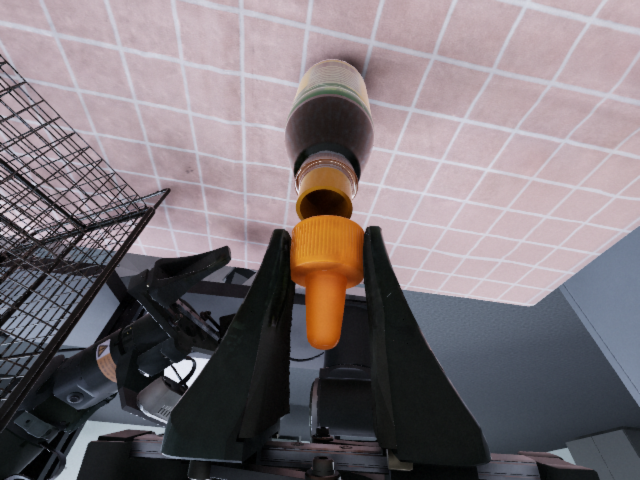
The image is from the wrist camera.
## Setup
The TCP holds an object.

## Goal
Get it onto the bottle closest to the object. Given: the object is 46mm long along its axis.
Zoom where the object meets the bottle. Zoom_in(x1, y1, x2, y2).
zoom_in(200, 170, 450, 420)
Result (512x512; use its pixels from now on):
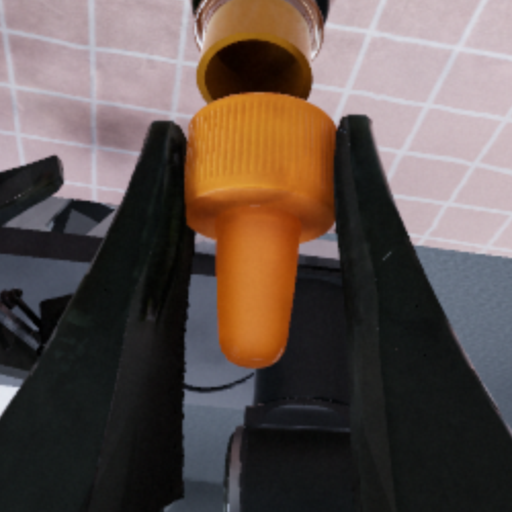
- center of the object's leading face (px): (262, 135)
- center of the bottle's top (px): (254, 81)
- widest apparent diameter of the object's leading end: 149 px
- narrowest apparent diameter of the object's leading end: 79 px
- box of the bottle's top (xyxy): [196, 31, 313, 123]
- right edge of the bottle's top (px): (313, 84)
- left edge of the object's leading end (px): (187, 131)
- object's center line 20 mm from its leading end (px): (259, 223)
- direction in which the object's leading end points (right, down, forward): [0.04, -0.86, 0.51]
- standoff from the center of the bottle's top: 10.9 mm
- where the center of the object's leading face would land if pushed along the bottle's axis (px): (264, 101)
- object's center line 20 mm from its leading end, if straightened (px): (258, 210)
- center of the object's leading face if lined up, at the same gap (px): (251, 115)

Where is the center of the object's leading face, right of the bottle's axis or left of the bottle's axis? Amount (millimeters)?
2.4 mm right

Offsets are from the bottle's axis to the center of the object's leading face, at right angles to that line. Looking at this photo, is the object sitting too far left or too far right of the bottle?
It's sitting too far right.

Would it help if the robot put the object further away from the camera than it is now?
No

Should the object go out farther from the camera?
No

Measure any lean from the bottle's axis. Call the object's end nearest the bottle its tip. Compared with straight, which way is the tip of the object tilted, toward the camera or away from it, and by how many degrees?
Toward the camera, 14°
